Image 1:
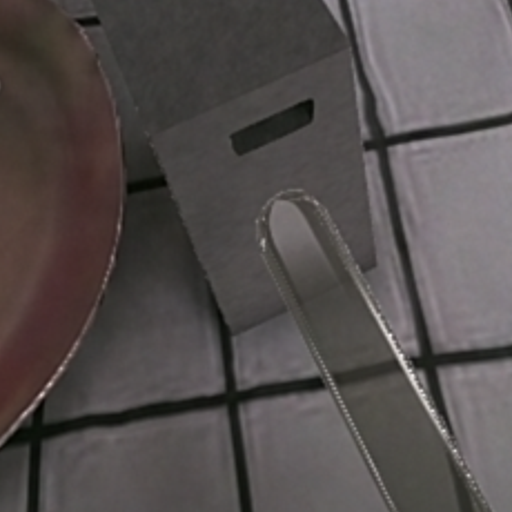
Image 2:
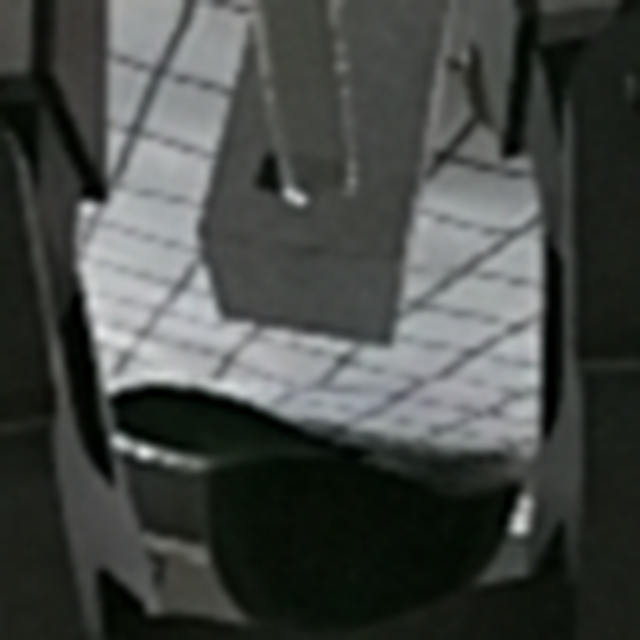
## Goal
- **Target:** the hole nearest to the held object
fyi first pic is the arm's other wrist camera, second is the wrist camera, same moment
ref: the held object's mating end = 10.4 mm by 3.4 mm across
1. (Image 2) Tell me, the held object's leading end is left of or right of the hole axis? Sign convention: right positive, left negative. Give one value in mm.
2.7

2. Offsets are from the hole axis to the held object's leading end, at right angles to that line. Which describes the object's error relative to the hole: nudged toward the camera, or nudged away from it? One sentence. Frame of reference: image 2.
It's nudged toward the camera.

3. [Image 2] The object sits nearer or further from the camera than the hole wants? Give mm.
Nearer, 9.6 mm.

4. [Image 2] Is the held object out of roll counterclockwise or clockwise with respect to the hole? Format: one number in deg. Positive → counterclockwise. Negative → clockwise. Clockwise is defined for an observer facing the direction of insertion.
19

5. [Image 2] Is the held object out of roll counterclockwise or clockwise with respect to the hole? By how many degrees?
19° counterclockwise

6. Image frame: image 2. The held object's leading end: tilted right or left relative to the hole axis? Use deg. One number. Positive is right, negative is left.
1

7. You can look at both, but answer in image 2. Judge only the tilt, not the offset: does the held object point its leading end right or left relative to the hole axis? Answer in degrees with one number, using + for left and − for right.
-1

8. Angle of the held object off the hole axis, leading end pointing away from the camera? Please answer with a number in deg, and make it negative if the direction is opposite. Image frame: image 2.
1

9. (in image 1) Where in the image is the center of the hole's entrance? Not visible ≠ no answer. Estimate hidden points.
(273, 128)

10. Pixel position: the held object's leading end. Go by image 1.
(277, 199)

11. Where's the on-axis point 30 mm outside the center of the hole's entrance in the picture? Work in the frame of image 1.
(363, 302)

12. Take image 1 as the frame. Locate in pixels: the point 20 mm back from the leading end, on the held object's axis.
(346, 329)

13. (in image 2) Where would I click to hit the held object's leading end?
(321, 196)

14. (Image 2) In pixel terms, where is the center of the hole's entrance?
(302, 176)

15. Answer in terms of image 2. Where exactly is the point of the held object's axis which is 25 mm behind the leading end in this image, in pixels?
(313, 133)

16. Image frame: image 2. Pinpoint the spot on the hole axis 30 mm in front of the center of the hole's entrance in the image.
(296, 99)

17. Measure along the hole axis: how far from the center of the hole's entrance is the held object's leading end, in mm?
15.4 mm

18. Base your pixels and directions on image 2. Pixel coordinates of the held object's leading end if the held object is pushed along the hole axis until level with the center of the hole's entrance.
(323, 230)

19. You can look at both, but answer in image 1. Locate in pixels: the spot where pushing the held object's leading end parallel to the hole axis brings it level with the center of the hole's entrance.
(234, 112)

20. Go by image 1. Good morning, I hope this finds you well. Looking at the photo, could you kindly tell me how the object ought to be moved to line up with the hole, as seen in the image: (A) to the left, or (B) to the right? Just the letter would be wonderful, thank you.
B

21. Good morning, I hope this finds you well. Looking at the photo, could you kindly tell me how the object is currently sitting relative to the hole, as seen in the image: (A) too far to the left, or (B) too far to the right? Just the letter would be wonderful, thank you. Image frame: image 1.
A
